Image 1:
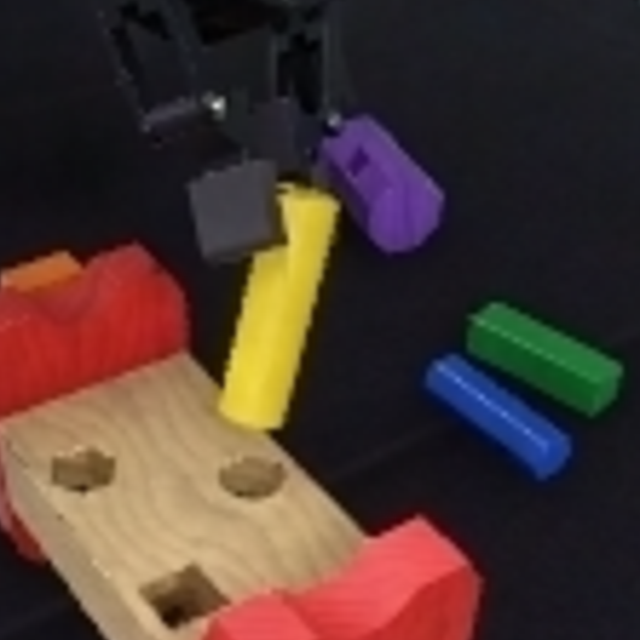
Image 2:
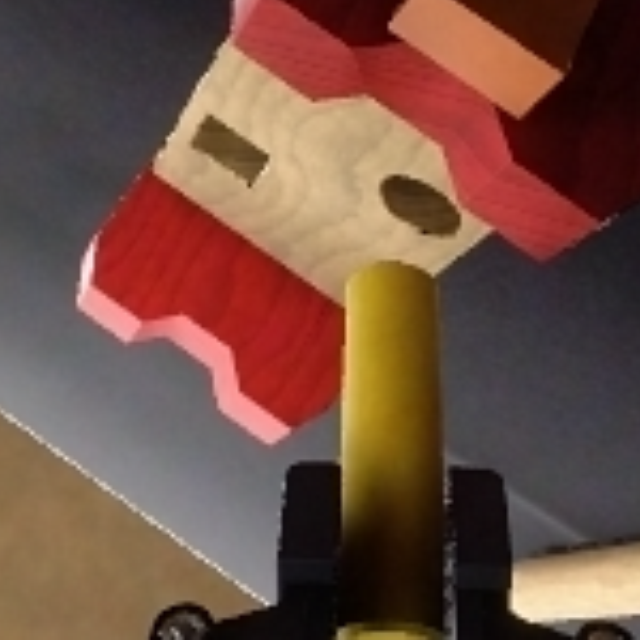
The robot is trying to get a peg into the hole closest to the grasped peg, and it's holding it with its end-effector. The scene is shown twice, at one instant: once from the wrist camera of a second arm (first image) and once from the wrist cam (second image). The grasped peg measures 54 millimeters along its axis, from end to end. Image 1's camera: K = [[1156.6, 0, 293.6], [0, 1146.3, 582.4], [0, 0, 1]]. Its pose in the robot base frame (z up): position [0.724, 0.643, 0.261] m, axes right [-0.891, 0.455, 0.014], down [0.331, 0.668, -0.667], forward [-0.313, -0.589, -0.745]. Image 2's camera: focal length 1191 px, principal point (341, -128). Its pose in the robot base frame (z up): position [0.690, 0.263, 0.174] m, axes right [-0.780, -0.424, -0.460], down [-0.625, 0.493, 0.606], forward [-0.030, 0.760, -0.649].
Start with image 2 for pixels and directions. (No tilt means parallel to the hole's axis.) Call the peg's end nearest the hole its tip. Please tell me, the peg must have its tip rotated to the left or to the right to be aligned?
To the right.
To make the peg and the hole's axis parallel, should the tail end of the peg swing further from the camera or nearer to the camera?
Further
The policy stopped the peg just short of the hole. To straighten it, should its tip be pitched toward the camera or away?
Its tip should be pitched toward the camera.
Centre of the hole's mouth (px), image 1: (251, 477)
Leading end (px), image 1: (250, 418)
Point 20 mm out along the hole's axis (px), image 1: (250, 415)
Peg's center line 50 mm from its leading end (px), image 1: (301, 210)
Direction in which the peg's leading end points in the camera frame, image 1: [-0.24, 0.87, 0.43]
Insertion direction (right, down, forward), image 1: [-0.01, 0.67, 0.75]
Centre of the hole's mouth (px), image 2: (419, 206)
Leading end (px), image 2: (393, 282)
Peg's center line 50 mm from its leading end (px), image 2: (390, 614)
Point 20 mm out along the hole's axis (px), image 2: (370, 299)
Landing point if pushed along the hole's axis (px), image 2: (432, 206)
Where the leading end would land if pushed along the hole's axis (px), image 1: (251, 468)
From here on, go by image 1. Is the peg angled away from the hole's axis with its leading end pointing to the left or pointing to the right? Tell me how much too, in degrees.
Left, 14°
